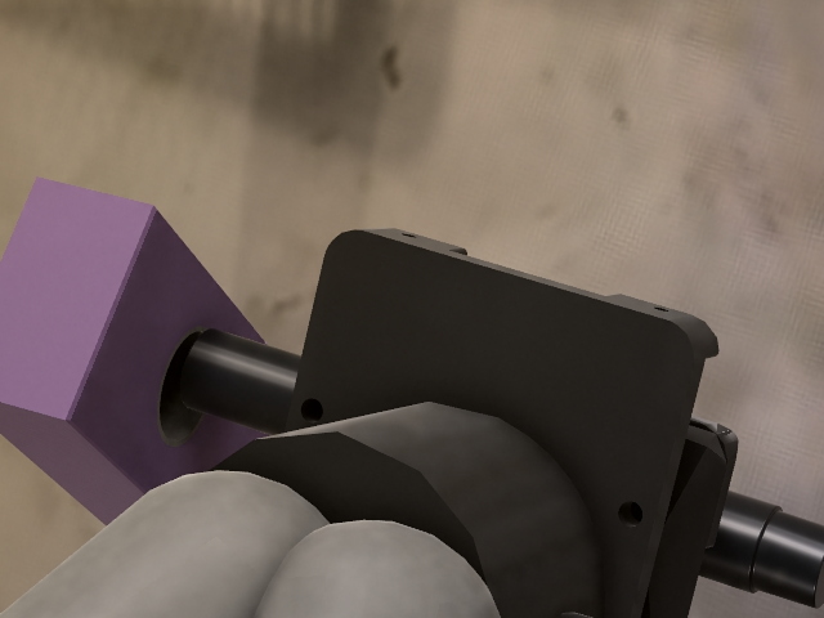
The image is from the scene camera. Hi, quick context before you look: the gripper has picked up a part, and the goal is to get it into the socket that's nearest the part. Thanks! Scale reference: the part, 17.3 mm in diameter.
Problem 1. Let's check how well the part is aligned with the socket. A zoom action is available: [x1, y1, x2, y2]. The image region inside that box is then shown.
[100, 270, 330, 500]
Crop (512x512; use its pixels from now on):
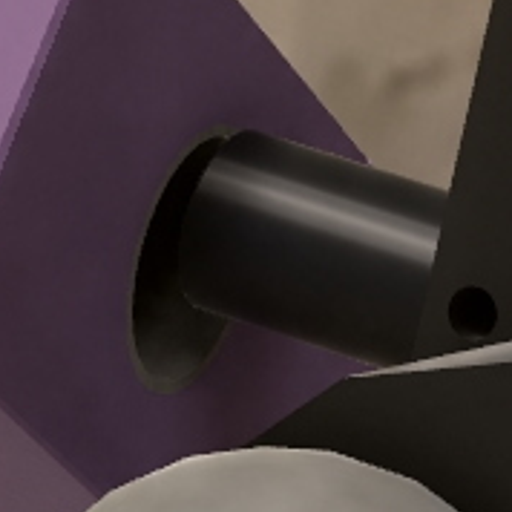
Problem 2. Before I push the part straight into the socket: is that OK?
No. Swing the part's back end 3° up in the image, pivoting on its leading end. Shift the part 4 mm down in the image and 2 mm toward the camera. Then slide it straight in.
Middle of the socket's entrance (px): (195, 259)
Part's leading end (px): (226, 218)
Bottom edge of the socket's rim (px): (161, 382)
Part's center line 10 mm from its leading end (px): (319, 249)
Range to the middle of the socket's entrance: 55.8 cm
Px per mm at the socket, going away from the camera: 4.6
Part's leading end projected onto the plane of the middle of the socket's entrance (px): (218, 216)
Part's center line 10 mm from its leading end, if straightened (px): (321, 244)
